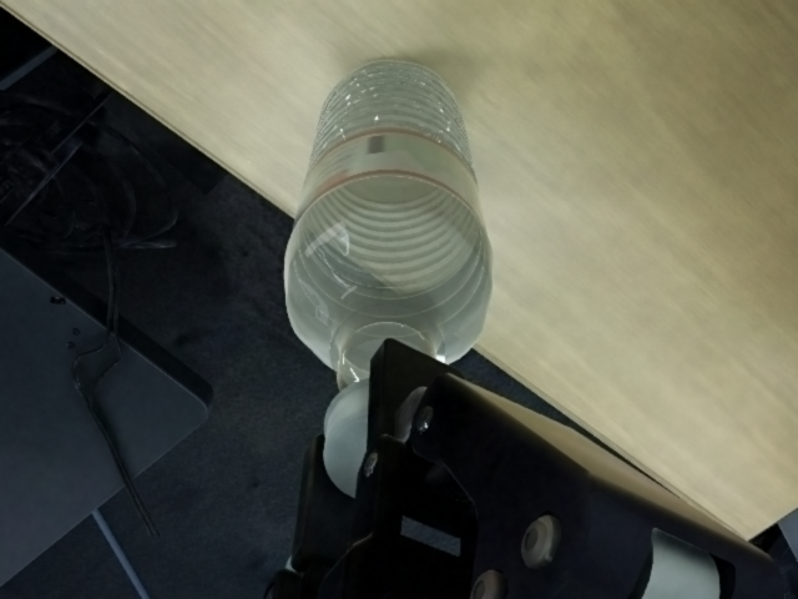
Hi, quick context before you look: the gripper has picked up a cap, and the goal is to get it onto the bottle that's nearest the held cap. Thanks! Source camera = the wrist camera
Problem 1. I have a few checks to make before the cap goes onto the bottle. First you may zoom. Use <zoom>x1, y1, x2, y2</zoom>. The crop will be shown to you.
<zoom>240, 230, 530, 520</zoom>
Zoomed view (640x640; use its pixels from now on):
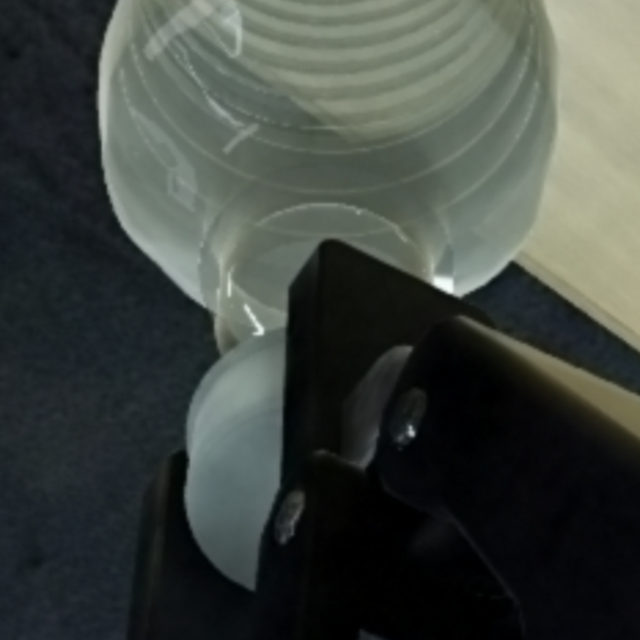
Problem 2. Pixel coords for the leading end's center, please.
(325, 437)
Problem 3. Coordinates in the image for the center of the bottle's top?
(325, 293)
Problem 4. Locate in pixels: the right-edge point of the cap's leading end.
(465, 443)
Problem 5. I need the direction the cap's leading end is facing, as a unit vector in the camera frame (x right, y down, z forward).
[0.05, -0.48, 0.88]
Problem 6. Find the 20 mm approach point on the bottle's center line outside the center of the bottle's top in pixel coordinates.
(323, 401)
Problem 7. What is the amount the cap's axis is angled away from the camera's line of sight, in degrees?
38
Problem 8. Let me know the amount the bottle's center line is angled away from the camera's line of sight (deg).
36
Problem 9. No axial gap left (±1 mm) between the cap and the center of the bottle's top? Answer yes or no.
No
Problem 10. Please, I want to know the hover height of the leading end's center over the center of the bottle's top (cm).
2.60
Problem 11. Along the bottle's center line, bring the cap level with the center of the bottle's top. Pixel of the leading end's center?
(328, 292)
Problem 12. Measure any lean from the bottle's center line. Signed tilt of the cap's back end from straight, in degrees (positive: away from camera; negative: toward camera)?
-3°
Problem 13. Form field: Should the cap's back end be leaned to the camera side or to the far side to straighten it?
The back end should be leaned 3° to the far side.
